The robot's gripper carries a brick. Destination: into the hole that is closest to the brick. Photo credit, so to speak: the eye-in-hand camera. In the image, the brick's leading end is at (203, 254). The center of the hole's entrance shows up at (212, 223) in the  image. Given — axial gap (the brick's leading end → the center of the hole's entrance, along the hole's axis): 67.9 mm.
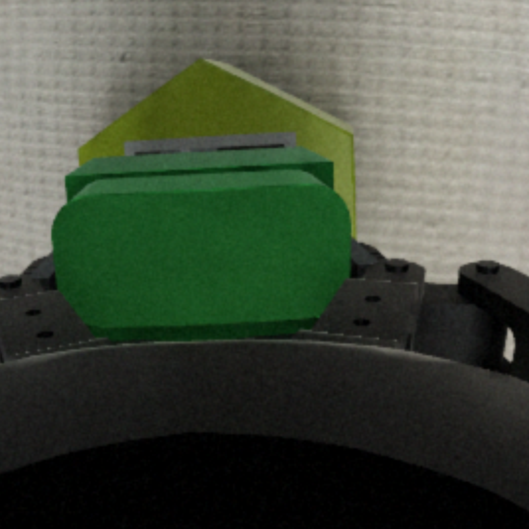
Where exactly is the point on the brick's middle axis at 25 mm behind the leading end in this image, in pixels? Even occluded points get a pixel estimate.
(204, 281)

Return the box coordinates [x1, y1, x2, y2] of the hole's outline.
[134, 144, 290, 295]

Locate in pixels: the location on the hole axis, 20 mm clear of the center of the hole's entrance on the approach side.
(200, 235)

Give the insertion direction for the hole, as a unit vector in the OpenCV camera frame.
[0.29, -0.16, 0.94]

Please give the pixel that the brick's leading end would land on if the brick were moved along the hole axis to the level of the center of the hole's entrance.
(243, 207)

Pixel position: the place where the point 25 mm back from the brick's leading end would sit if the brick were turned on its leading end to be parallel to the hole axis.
(178, 281)

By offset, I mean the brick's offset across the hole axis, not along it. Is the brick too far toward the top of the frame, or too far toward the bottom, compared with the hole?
Too far toward the top

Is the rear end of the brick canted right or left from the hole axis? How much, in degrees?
15° right

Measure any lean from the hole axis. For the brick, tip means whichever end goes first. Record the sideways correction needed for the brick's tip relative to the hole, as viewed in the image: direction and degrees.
Right, 15°

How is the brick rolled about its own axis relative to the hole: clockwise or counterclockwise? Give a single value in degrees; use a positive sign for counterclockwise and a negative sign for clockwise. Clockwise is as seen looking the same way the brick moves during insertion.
-1

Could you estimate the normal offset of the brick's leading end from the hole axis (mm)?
15.6
